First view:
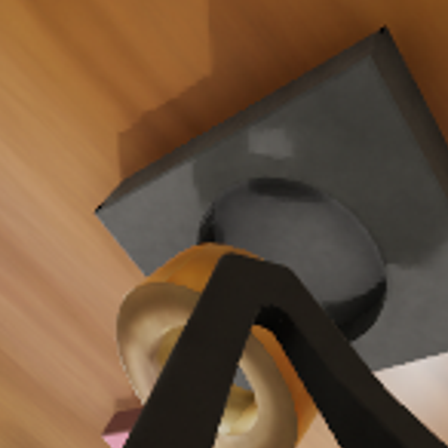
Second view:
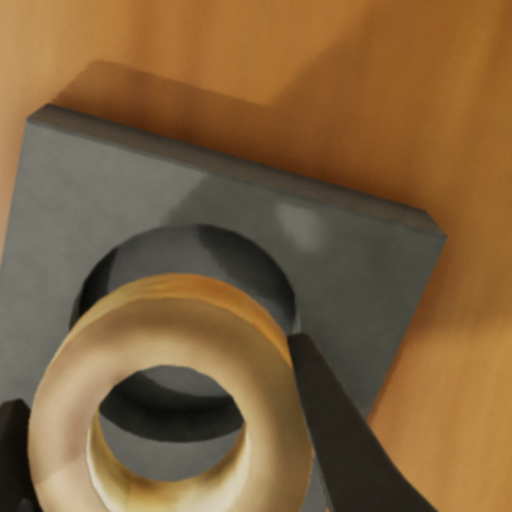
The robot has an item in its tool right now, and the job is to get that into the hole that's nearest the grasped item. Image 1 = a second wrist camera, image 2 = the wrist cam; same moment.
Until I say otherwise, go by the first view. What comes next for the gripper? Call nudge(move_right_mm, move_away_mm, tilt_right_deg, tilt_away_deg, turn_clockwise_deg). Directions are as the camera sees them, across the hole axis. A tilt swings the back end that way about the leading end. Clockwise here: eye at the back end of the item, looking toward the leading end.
nudge(2.6, 0.7, 12, 2, 0)
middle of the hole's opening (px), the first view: [288, 272]
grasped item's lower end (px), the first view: [241, 342]
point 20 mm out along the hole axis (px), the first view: [264, 322]
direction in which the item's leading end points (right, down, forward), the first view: [0.47, -0.53, 0.71]
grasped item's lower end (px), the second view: [170, 409]
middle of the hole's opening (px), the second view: [182, 340]
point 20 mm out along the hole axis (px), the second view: [176, 392]
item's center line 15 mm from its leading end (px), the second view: [158, 447]
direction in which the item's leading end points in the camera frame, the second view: [0.08, -0.20, 0.98]
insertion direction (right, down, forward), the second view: [0.04, -0.40, 0.92]
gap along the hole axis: 29 mm
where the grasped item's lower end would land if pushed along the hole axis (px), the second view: [181, 329]
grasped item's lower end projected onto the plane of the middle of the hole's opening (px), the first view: [280, 265]
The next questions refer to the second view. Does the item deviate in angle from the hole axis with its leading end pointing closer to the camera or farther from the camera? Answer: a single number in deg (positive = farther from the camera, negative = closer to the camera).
11.4
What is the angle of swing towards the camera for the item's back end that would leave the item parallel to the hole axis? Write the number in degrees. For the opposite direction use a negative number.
-11.4
